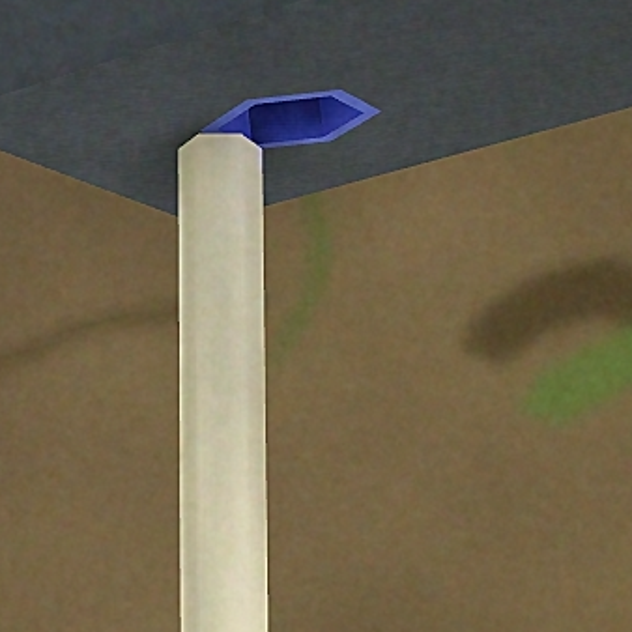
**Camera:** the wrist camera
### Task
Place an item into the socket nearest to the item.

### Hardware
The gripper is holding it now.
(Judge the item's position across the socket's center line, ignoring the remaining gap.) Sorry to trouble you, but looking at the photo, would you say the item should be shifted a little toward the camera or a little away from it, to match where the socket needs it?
toward

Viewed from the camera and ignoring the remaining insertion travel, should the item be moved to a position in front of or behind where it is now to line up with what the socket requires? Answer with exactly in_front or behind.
in_front

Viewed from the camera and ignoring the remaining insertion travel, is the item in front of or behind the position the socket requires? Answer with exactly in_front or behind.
behind

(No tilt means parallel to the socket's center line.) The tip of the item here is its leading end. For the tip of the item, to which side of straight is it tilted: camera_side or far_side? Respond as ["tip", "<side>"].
["tip", "far_side"]

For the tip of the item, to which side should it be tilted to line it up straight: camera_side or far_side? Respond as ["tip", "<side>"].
["tip", "camera_side"]

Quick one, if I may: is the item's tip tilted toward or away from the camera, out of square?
Away

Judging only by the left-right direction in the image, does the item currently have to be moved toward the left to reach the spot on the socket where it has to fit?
No

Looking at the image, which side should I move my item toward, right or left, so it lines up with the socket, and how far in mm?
Right, 4 mm

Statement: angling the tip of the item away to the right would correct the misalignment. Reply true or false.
false

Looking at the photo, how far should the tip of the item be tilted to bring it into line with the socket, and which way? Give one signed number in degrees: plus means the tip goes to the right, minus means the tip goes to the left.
-6°
